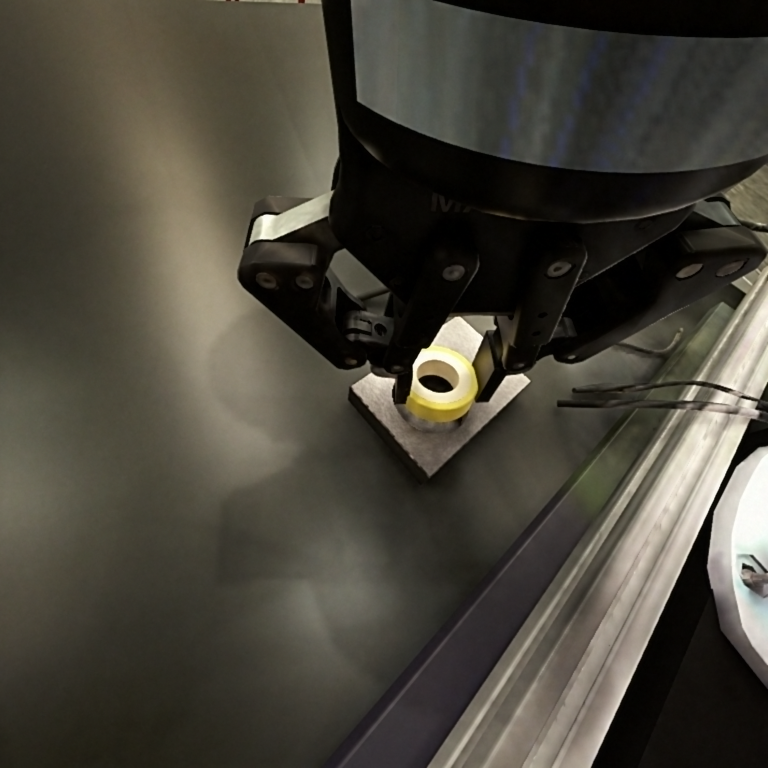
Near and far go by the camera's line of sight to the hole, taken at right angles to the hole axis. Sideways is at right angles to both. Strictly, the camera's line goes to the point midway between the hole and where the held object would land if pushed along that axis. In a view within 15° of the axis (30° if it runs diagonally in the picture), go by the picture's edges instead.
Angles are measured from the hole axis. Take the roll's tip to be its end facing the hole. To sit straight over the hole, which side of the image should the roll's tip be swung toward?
Left
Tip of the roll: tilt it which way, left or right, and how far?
8.4° to the left
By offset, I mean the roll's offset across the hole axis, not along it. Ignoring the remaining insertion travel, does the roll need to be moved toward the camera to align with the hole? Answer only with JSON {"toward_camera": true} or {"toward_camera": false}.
{"toward_camera": true}
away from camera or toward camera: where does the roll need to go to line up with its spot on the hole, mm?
toward camera, 3.6 mm
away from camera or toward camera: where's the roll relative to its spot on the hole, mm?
away from camera, 3.6 mm
